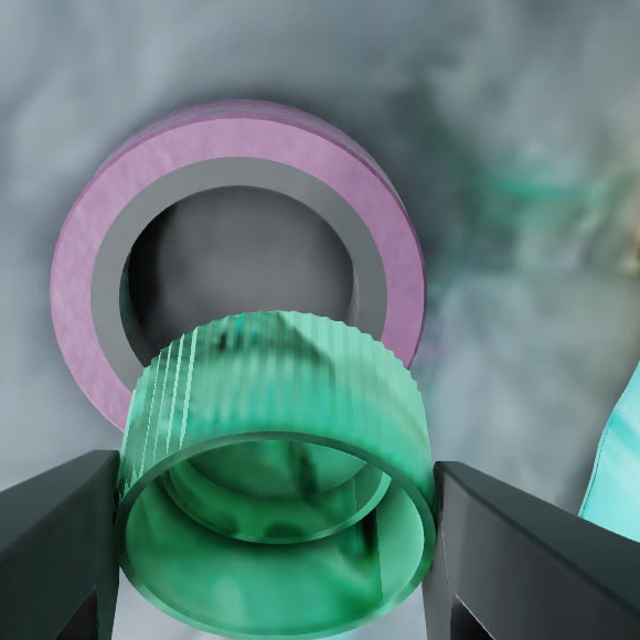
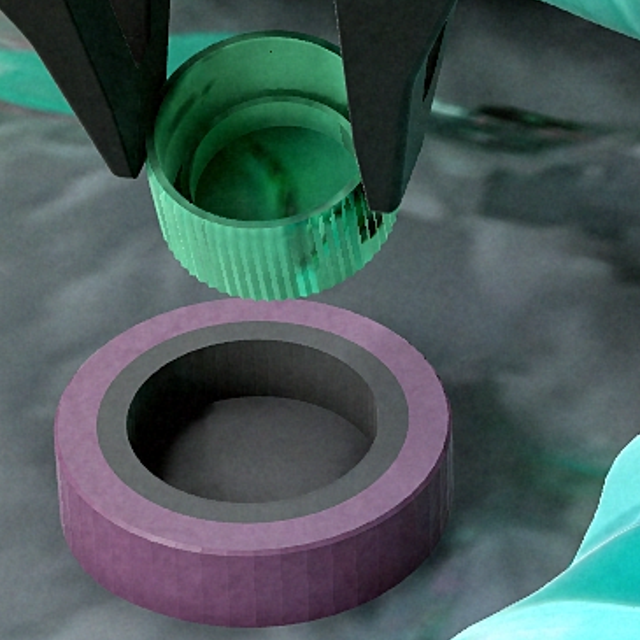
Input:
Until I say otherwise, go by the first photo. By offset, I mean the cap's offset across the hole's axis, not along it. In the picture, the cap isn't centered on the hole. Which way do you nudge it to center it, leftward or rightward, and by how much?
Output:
Leftward, 5.0 mm

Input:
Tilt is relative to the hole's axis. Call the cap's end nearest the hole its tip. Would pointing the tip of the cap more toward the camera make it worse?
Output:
Yes

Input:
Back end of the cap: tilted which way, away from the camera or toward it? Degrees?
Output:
Away from the camera, 19°
